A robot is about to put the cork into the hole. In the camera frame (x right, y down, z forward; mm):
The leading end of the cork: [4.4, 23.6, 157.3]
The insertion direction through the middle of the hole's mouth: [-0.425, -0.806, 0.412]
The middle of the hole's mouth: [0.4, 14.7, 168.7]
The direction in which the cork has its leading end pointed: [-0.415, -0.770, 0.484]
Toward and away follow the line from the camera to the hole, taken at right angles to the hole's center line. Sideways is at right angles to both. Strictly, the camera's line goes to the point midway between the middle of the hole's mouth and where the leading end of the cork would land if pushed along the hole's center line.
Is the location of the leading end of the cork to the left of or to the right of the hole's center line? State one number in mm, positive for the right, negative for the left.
-0.9
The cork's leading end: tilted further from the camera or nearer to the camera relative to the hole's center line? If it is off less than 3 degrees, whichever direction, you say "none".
further
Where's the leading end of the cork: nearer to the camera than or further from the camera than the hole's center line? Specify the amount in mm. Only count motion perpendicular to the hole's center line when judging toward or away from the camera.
6.3 mm nearer
